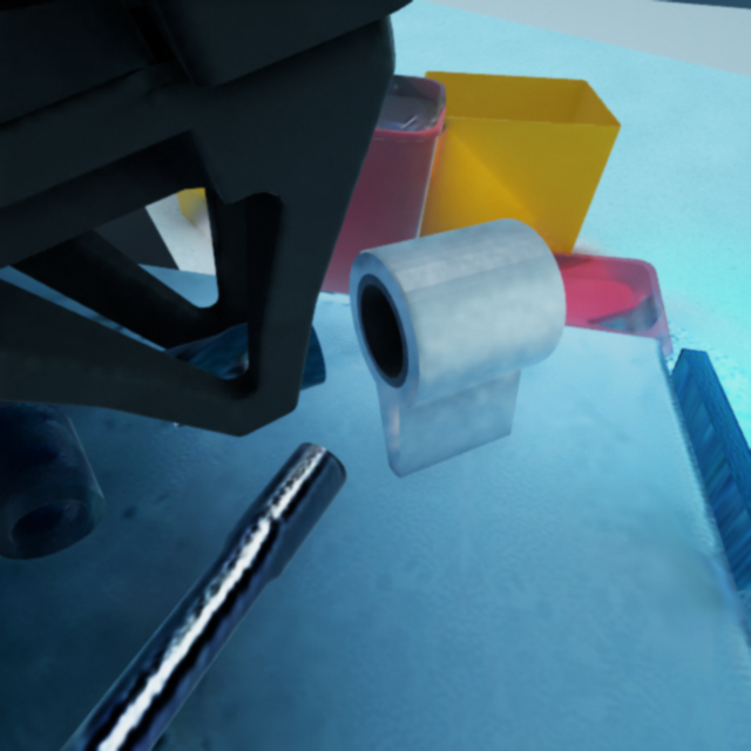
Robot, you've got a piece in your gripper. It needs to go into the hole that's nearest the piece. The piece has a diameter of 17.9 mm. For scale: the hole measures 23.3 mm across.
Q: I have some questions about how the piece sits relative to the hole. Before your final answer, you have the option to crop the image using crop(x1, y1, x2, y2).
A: crop(180, 210, 460, 490)
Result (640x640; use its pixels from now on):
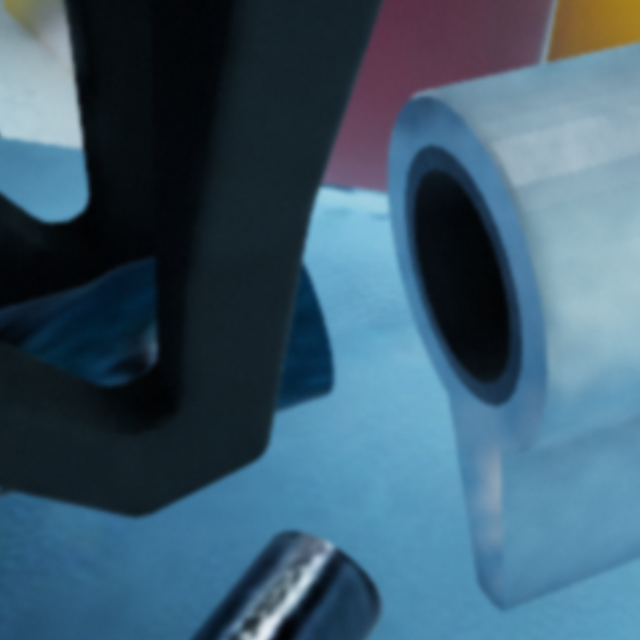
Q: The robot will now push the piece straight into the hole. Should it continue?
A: Yes. It's lined up and straight, so slide it straight in.
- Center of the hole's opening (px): (458, 278)
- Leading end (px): (301, 309)
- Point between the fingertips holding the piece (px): (168, 403)
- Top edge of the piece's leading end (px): (273, 222)
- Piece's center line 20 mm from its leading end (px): (102, 371)
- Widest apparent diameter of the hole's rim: 221 px
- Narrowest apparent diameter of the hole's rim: 77 px
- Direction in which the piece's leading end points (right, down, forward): [0.90, -0.31, 0.30]
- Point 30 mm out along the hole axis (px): (182, 357)
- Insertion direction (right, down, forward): [0.90, -0.29, 0.32]
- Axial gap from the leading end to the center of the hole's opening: 17.7 mm
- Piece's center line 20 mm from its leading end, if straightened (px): (100, 366)
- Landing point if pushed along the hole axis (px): (461, 263)
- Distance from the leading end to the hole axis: 2.3 mm
